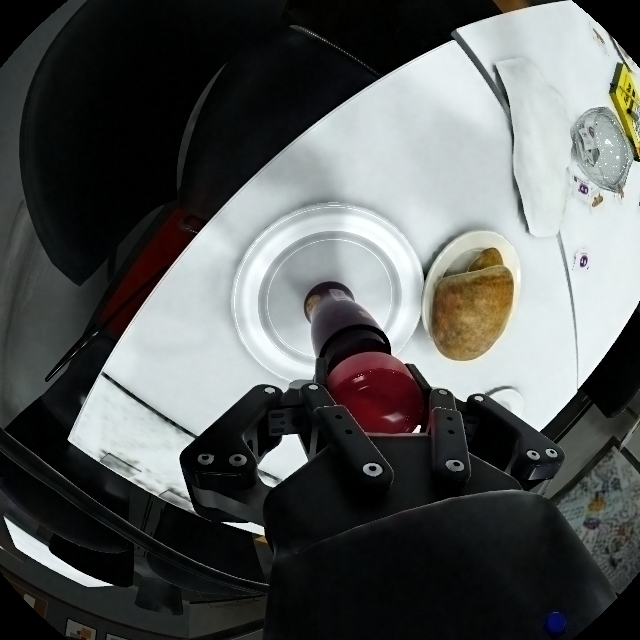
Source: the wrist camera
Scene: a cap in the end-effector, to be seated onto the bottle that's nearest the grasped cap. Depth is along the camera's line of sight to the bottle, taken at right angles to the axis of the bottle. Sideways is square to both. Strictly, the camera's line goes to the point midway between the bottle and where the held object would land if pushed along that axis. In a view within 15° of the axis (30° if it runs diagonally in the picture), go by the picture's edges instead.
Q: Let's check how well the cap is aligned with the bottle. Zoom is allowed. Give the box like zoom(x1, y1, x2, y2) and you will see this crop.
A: zoom(250, 310, 420, 480)
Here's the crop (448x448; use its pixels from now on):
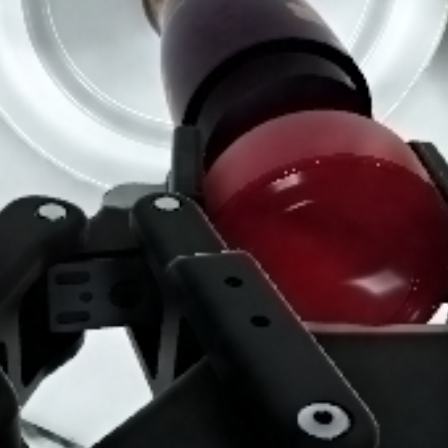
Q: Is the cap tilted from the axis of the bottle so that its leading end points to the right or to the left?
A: right
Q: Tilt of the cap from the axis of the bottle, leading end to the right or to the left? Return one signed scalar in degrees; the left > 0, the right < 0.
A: -5
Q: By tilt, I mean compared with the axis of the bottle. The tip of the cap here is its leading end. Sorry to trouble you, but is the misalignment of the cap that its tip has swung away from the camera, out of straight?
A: Yes
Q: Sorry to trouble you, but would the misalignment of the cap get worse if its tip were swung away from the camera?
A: Yes
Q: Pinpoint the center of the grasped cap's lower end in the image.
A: [313, 219]
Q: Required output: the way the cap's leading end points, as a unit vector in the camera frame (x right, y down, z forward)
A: [0.02, -0.27, 0.96]
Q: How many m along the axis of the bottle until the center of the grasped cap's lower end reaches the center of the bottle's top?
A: 0.024 m
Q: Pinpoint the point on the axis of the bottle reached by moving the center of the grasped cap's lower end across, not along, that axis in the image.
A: [323, 216]
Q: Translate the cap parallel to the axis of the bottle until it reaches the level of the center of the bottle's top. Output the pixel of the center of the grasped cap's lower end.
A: [283, 155]
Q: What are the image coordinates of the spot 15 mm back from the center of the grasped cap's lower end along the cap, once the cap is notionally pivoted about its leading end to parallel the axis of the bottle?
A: [336, 267]
